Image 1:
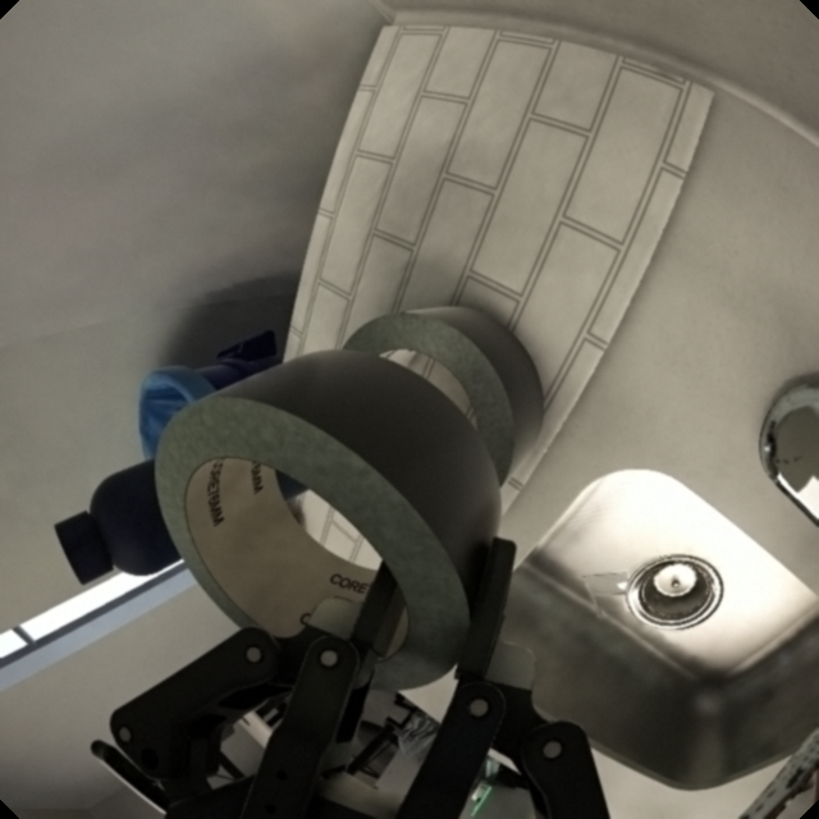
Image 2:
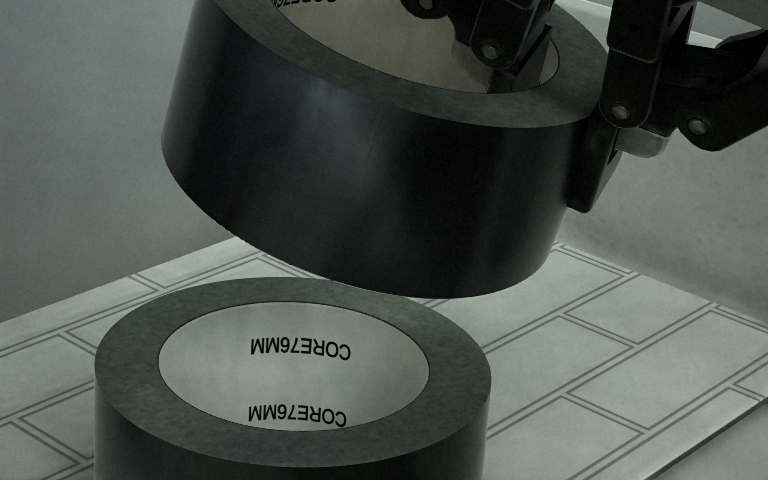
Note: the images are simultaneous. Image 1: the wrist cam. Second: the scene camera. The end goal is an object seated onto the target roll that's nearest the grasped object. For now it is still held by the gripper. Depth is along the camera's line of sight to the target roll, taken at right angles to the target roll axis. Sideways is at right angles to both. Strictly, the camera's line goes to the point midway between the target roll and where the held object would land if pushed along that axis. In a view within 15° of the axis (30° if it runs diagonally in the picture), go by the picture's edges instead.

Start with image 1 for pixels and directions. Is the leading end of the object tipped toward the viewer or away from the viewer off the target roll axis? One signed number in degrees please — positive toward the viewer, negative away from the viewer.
-10

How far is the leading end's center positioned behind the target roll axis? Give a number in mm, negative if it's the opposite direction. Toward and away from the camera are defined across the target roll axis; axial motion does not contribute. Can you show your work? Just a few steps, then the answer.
Image 1: leading end at [357, 493], target roll at [408, 424]
Image 2: leading end at [360, 180], target roll at [294, 361]
Let g be the gap along the axis, d the offset away from image 1's camera, and s the offset downward in image 1
s ≈ 14.2 mm
In image 1 it looks 29.3 mm out along the axis: 0.64 g + 0.77 d - 0.04 s = 29.3
In image 2 it looks 48.9 mm out along the axis: 0.88 g - 0.15 d - 0.45 s = 48.9
Solving: g = 60.8 mm, d = -11.8 mm
Final answer: -11.8

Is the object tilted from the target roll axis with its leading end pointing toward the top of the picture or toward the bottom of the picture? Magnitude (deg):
10 deg up
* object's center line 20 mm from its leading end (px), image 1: [330, 523]
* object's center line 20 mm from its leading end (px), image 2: [381, 116]
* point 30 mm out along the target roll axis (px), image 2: [299, 266]
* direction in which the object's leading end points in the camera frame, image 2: [-0.28, 0.83, 0.49]
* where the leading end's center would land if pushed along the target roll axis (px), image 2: [347, 380]
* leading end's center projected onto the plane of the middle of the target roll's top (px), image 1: [438, 439]

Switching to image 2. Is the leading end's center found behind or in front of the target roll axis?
in front
